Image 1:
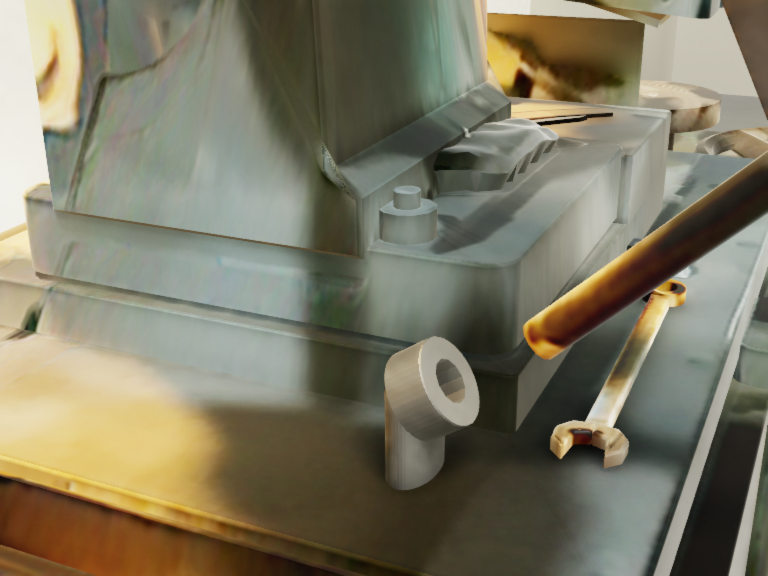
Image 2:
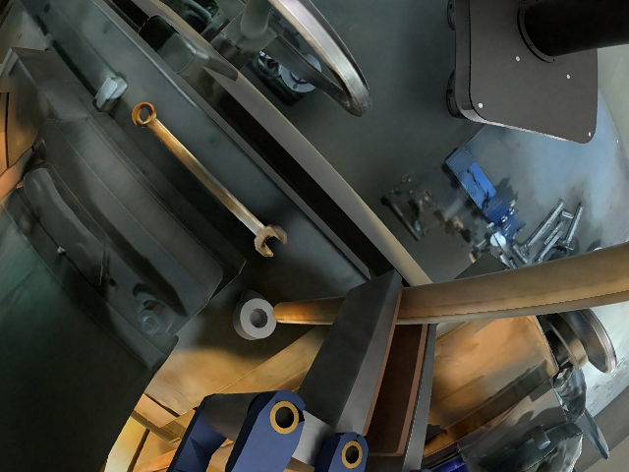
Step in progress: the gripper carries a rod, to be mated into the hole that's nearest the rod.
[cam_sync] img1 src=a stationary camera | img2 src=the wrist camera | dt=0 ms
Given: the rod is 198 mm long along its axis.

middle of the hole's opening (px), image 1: [450, 380]
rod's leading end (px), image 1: [538, 340]
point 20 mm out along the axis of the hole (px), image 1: [503, 357]
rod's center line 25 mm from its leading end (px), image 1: [603, 295]
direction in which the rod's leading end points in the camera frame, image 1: [-0.65, 0.53, 0.54]
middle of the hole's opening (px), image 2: [258, 318]
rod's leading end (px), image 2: [281, 312]
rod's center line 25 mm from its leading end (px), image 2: [300, 312]
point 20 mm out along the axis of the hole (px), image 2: [272, 314]
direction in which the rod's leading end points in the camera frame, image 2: [-0.50, 0.23, 0.83]
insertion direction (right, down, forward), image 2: [-0.59, 0.34, 0.74]
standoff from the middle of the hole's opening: 33.2 mm
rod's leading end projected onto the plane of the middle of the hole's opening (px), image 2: [258, 319]
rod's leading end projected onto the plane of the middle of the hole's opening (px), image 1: [449, 379]
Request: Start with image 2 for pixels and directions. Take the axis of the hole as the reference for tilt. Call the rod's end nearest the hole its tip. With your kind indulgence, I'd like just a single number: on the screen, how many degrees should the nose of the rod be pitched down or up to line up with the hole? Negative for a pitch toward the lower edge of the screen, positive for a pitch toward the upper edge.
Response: -6°
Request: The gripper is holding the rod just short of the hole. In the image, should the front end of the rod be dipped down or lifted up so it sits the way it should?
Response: down
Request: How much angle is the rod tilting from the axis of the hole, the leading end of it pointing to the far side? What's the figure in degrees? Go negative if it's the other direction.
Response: 8
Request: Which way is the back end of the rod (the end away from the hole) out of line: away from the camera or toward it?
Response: Toward it
